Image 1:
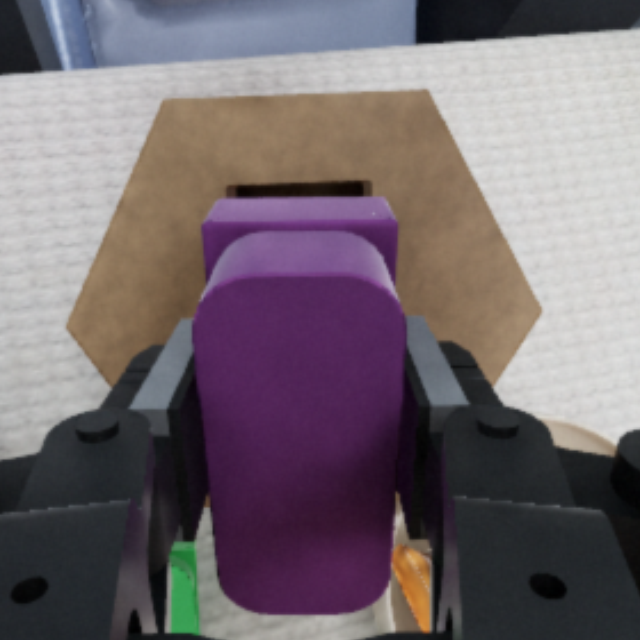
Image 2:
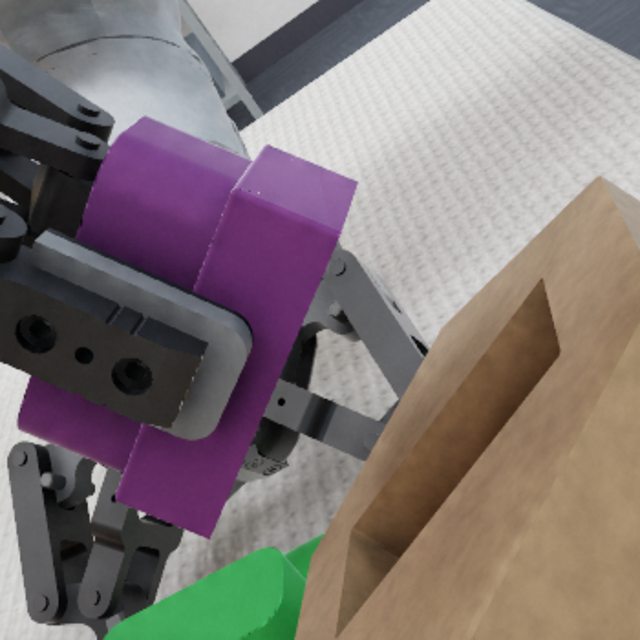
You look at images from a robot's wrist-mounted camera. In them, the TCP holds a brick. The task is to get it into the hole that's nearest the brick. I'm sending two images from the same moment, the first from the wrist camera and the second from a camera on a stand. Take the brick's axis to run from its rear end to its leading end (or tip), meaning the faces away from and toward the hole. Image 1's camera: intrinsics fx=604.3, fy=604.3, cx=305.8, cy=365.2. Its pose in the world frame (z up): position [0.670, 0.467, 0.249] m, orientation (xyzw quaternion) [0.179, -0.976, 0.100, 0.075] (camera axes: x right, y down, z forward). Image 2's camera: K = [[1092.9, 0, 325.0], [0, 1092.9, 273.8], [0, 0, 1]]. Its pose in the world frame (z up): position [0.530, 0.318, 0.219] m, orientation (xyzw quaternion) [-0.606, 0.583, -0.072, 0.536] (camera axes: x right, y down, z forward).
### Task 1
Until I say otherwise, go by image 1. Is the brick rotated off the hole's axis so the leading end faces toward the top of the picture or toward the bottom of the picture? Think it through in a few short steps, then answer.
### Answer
Leading end at [303, 354]
30 mm back along its center line: [302, 435]
If it were straight, that would be at [303, 406]
The difference has a component of 30.8 px toward the bottom of the picture
At about 5.92 px/mm, that's 30.8 / 5.92 = 5.2 mm
Its rear end leans asin(5.2 / 30) = 10° that way, so its leading end points toward the top of the picture
Answer: up

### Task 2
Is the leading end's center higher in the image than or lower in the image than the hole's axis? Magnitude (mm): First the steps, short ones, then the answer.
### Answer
Leading end at [303, 354], hole at [303, 319]
Gap along the axis ≈ 33.5 mm
Pushed straight in, it lands at [303, 319]
Its miss has a component of 0.3 px toward the top of the picture
Scale that way ≈ 3.82 px/mm
Offset = 0.3 / 3.82 = 0.1 mm
Answer: higher, 0.1 mm

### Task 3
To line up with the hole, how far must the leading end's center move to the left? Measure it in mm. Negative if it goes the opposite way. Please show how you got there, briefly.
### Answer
Leading end at [303, 354], hole at [303, 319]
Gap along the axis ≈ 33.5 mm
Pushed straight in, it lands at [303, 319]
Its miss has a component of 0.4 px to the right
Scale that way ≈ 3.9 px/mm
Offset = 0.4 / 3.9 = 0.1 mm
Answer: 0.1
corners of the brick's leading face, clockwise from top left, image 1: [215, 198], [386, 196], [373, 478], [237, 479]
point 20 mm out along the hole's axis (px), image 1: [303, 338]
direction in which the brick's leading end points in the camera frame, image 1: [0.00, -0.45, 0.89]
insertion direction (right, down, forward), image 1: [0.00, -0.29, 0.96]
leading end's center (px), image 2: [284, 358]
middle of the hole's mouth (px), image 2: [441, 454]
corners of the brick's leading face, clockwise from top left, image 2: [358, 180], [340, 233], [208, 542], [241, 454]
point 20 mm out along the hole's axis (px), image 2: [348, 397]
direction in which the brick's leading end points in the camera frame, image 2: [0.92, 0.39, 0.03]
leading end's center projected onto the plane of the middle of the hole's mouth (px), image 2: [441, 454]

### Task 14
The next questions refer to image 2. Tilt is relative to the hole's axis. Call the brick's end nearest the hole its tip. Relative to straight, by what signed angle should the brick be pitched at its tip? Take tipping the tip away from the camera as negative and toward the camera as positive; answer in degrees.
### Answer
-5°

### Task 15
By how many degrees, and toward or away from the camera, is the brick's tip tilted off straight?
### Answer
5 degrees, toward the camera.
